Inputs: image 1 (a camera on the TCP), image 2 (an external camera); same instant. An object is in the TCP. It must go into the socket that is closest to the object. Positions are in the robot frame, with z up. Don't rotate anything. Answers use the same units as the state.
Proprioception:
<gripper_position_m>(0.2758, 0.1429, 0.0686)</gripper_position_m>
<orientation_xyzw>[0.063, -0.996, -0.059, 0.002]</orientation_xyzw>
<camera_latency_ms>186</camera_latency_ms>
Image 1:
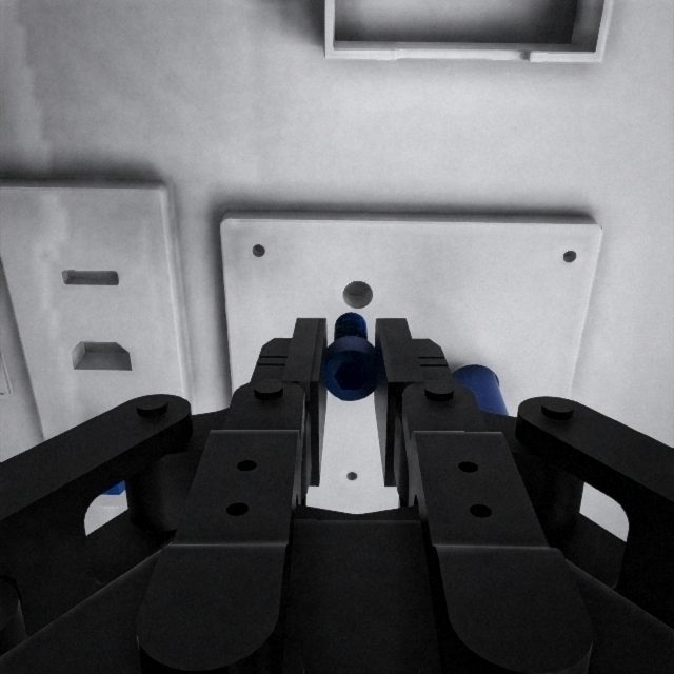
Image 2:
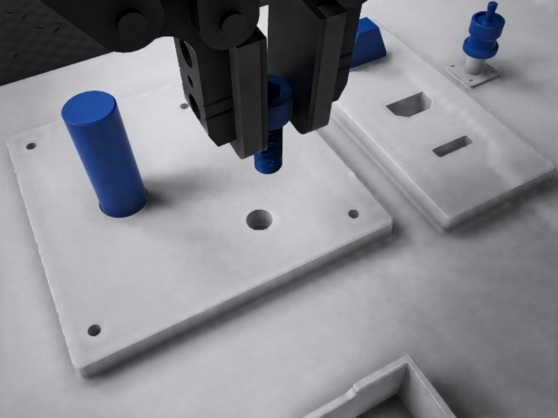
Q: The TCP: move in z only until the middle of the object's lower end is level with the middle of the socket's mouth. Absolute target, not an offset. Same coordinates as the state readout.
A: (0.2758, 0.1429, 0.0386)
